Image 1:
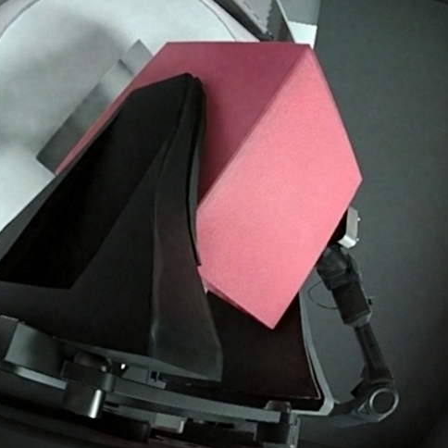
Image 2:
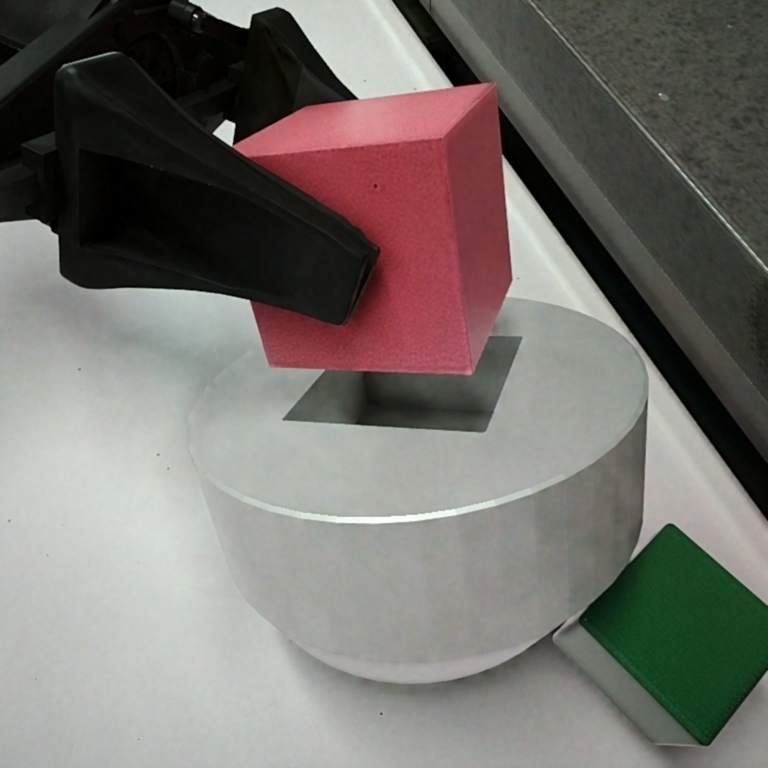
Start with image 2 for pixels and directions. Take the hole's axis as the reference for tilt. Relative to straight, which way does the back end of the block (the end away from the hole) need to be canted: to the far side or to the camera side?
Far side
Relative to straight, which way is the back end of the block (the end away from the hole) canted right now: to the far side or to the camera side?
Camera side
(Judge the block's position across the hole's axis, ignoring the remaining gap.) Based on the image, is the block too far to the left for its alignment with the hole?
Yes
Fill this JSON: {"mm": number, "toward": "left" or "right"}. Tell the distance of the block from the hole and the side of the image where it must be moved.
{"mm": 1.1, "toward": "right"}
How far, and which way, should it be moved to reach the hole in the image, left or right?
1.1 mm right
